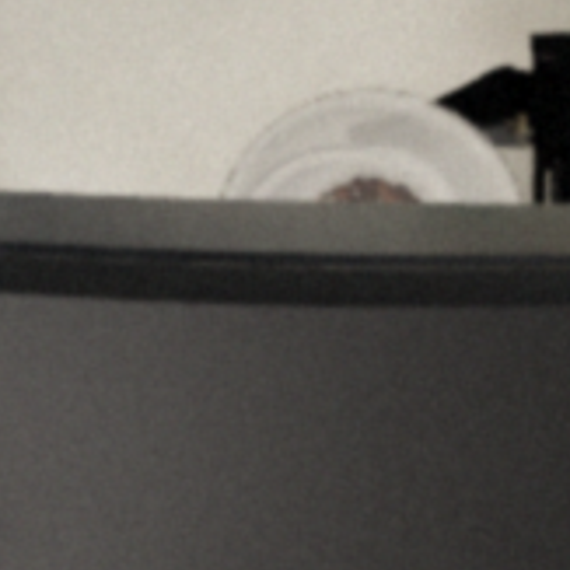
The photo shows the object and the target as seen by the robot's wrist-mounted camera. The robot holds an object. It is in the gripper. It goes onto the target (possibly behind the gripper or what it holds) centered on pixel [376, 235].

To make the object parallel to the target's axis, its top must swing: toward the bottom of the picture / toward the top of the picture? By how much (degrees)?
Hard to tell from this view: probably between 66° up and 5° down. A closer look or another angle would help.

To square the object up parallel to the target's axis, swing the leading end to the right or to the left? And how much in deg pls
Unclear from this view: somewhere between 54° left and 17° right. I'd look again from closer, or from another side.

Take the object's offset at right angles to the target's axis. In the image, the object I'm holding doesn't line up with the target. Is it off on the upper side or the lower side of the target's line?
lower

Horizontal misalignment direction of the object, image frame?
left

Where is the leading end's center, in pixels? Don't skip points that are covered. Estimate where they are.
[339, 254]

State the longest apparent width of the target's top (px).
181

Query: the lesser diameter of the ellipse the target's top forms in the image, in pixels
176

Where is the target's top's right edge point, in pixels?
[466, 234]

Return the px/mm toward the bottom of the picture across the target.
4.4

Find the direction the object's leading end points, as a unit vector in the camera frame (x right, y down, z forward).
[-0.06, 0.06, 1.00]

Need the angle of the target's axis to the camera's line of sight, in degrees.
3

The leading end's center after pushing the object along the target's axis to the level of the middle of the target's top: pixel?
[340, 255]
